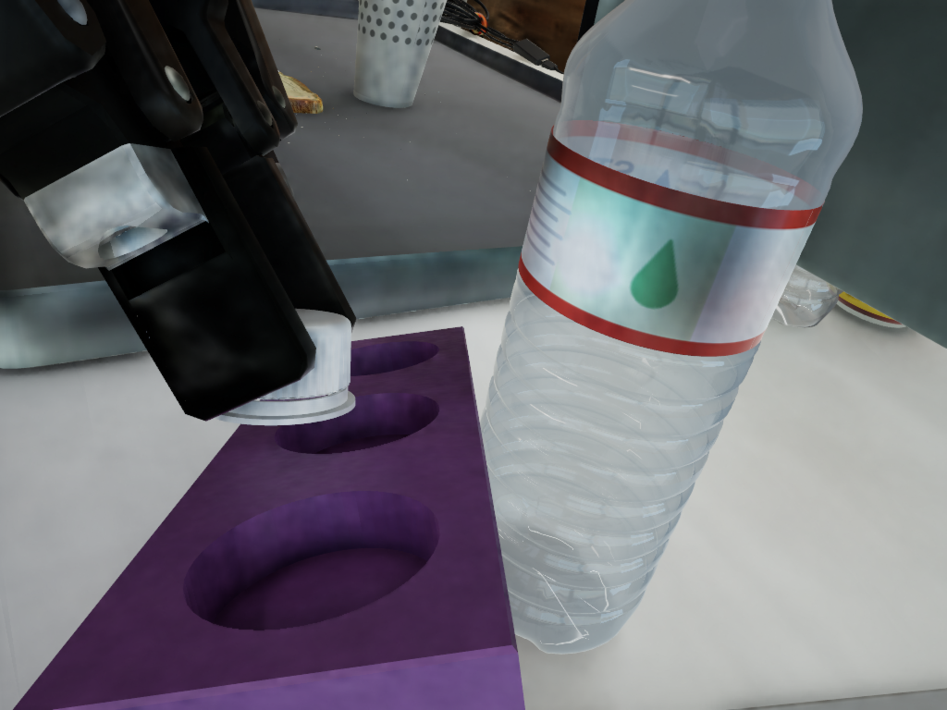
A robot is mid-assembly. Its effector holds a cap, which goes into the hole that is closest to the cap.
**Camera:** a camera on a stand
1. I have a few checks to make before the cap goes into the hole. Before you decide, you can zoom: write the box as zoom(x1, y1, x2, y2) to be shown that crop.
zoom(0, 120, 590, 710)
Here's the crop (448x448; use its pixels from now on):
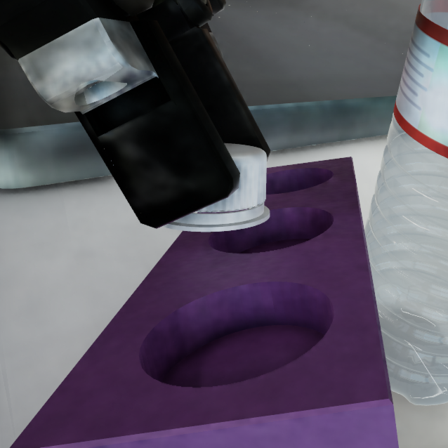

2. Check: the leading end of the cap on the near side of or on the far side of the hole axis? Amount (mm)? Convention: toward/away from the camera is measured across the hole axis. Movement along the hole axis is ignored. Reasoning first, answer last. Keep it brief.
Leading end at (212, 217), hole at (271, 227)
Gap along the axis ≈ 8.5 mm
Pushed straight in, it lands at (218, 250)
Its miss has a component of 10.9 px to the near side
Scale that way ≈ 1.3 px/mm
Offset = 10.9 / 1.3 = 8.4 mm
Answer: Near side, 8.4 mm
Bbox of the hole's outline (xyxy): [208, 207, 333, 253]
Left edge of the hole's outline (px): (208, 241)
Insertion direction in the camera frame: [0.12, 0.96, 0.25]
